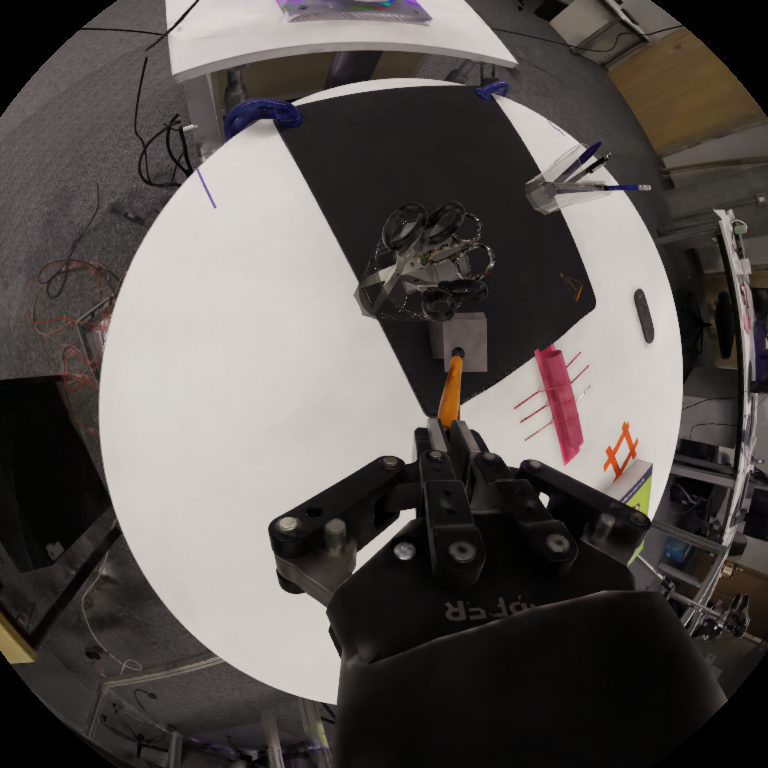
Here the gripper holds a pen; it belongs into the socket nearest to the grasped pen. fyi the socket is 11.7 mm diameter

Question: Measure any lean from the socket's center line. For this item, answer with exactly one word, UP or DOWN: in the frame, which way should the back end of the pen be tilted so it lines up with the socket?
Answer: UP
